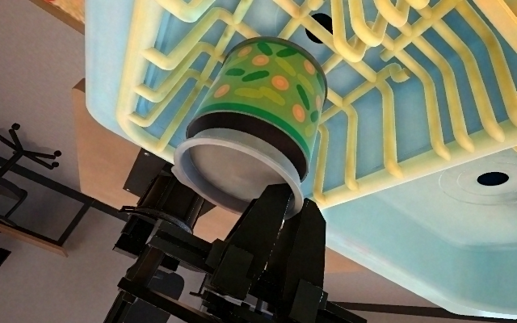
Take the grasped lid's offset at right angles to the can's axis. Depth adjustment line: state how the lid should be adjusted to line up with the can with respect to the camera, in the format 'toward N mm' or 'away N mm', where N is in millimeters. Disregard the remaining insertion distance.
toward 3.9 mm

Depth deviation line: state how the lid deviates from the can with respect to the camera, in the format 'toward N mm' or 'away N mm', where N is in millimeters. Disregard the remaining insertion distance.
away 3.9 mm

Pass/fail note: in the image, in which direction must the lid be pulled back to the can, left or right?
Left

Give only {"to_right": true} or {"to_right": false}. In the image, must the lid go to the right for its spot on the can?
{"to_right": false}

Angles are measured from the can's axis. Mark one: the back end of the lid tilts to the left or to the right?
left
